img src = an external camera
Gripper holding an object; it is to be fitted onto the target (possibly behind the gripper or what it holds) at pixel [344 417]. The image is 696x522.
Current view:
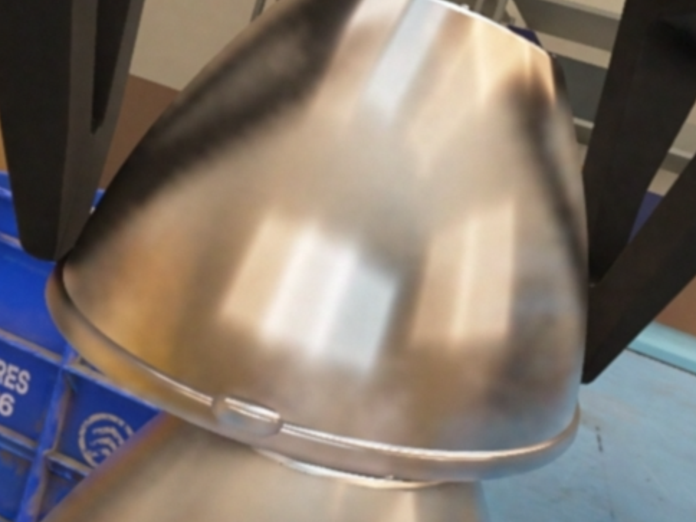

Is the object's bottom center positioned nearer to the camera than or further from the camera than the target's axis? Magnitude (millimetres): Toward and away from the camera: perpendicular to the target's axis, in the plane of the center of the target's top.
Further, 19.9 mm
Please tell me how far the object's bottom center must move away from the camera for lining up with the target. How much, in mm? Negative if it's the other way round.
-19.9
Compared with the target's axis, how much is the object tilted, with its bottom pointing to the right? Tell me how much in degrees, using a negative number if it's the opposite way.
0
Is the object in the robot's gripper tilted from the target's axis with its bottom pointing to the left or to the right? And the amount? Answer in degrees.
0°
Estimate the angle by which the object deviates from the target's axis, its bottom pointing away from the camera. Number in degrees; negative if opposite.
7
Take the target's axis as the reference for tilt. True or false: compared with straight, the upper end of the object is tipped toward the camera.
True
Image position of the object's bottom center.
(343, 337)
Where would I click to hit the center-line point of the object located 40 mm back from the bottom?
(433, 59)
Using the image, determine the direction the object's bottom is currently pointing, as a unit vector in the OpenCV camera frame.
[-0.35, 0.91, 0.23]
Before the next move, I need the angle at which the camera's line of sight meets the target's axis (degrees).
71°
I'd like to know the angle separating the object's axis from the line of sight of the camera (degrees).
70°
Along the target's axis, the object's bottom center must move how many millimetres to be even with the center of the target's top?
4.6 mm
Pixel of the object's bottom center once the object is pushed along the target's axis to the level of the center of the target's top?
(333, 367)
